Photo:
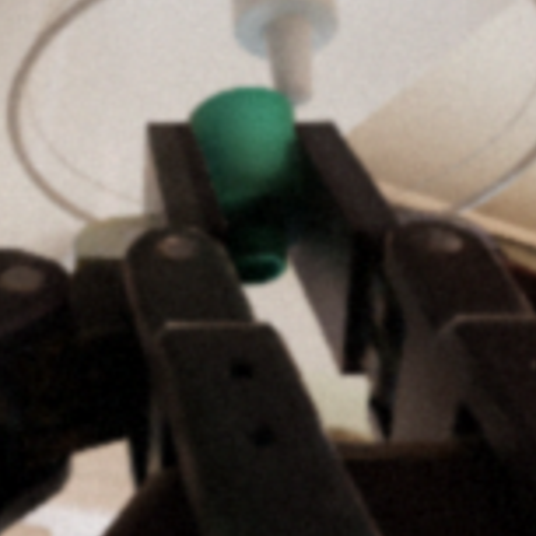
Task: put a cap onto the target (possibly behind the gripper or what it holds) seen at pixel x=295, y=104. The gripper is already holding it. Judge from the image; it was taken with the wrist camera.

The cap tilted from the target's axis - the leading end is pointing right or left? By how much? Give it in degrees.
0°

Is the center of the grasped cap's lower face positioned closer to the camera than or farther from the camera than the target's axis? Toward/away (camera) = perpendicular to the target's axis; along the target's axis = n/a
closer

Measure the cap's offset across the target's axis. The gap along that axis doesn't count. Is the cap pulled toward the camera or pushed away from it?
pulled

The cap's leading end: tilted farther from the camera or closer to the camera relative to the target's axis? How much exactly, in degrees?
0°

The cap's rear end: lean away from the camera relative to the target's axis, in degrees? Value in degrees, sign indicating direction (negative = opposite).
0
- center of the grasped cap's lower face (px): [238, 116]
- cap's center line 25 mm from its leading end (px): [251, 256]
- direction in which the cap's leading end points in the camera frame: [0.01, -0.81, 0.59]
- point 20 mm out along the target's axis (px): [310, 210]
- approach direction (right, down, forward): [0.01, -0.81, 0.59]

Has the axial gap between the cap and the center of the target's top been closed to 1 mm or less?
no
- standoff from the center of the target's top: 2.9 mm
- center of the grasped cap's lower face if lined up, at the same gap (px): [297, 118]
